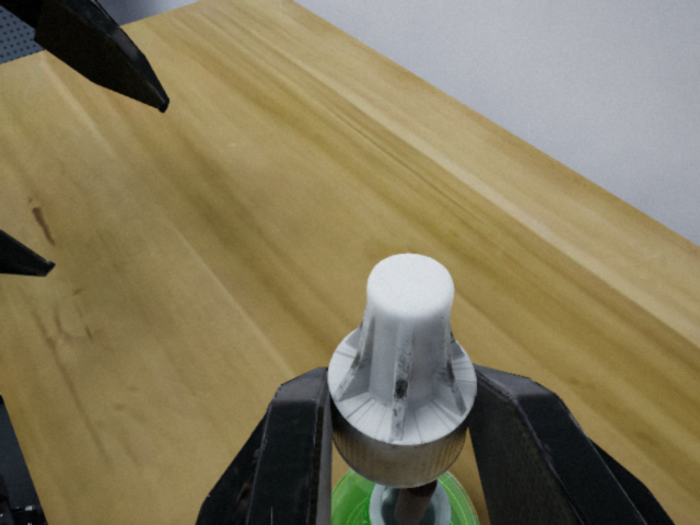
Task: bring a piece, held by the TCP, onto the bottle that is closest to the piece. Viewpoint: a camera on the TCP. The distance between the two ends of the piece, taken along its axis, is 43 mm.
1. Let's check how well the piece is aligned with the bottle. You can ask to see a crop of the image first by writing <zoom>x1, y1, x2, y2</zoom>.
<zoom>240, 305, 460, 525</zoom>
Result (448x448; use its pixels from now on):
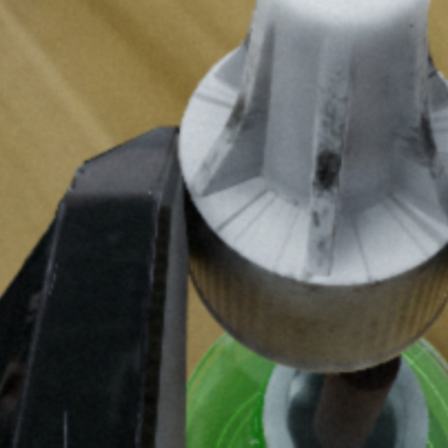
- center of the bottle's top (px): (367, 353)
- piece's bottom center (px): (319, 233)
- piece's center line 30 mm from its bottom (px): (337, 53)
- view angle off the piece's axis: 29°
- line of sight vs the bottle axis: 17°
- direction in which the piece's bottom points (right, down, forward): [0.02, 0.72, 0.70]
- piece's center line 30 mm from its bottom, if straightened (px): (346, 88)
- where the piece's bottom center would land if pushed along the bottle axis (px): (315, 258)

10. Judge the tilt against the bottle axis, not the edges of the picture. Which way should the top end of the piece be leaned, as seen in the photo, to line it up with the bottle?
Right

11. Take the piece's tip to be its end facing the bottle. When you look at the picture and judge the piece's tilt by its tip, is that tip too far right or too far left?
The tip is too far right.

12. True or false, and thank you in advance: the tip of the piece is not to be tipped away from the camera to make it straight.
False

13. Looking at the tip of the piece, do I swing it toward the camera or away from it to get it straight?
Away

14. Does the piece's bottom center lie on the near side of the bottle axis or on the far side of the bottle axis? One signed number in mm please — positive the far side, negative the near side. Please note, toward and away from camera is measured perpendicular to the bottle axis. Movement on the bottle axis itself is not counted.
7.8

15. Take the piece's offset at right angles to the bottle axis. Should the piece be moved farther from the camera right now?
No
